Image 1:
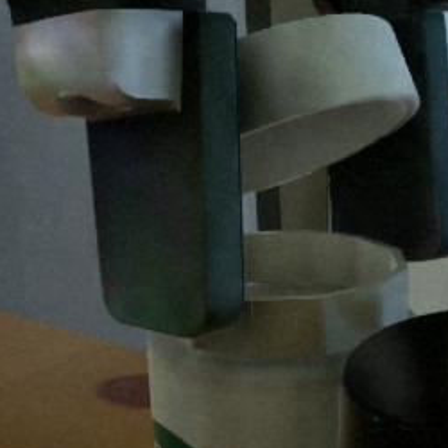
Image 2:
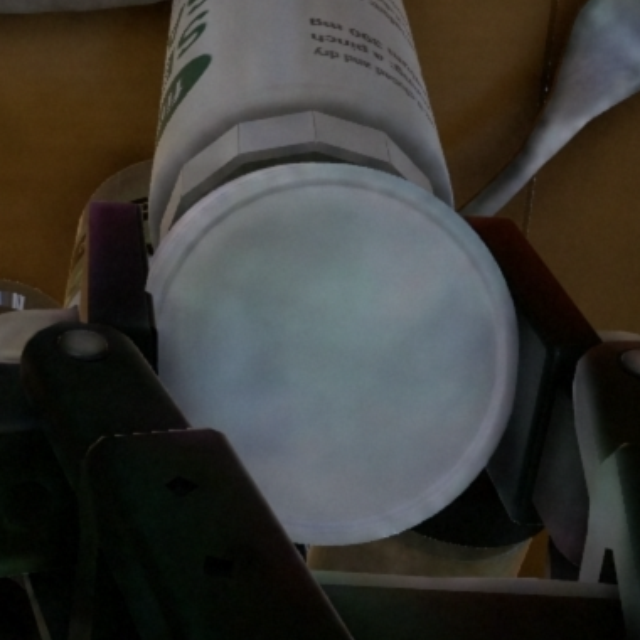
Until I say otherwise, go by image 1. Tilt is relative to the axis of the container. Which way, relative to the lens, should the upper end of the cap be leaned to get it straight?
Toward the lens

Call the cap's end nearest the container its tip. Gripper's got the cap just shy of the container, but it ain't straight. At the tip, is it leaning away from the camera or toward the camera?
Toward

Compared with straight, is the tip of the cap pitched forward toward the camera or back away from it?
The tip is pitched forward toward the camera.

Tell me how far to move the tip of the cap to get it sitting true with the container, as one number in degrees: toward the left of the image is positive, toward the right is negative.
18°

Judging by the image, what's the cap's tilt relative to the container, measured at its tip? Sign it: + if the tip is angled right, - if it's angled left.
18°

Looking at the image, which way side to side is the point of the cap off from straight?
Right
